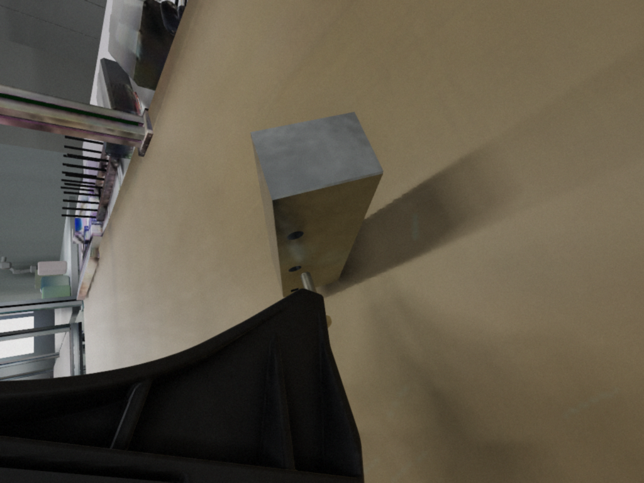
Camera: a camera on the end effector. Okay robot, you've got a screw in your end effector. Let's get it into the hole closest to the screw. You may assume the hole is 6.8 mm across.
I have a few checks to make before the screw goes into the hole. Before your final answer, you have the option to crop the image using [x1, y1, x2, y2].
[260, 220, 360, 320]
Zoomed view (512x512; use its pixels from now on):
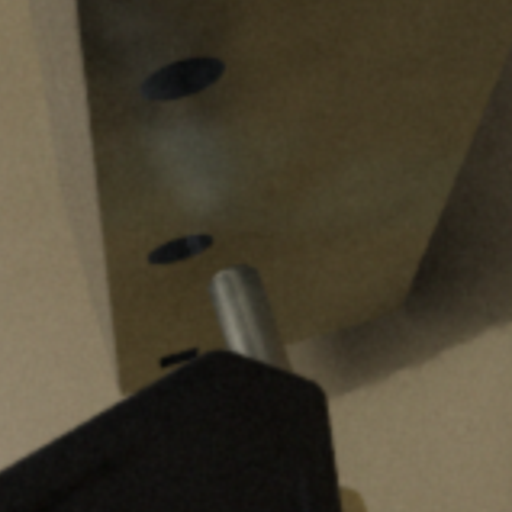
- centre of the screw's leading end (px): (231, 276)
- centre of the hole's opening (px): (180, 249)
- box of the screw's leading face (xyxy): [205, 261, 257, 290]
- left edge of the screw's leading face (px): (206, 284)
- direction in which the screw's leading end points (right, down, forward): [-0.32, -0.79, 0.52]
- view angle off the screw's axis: 63.0°
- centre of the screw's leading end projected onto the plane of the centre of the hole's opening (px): (218, 234)

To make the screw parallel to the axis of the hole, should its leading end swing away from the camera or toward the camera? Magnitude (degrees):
toward, 10.1°

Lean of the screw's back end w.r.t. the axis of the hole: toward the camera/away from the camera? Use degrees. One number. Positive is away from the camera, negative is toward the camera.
-10.1
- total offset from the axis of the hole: 4.0 mm
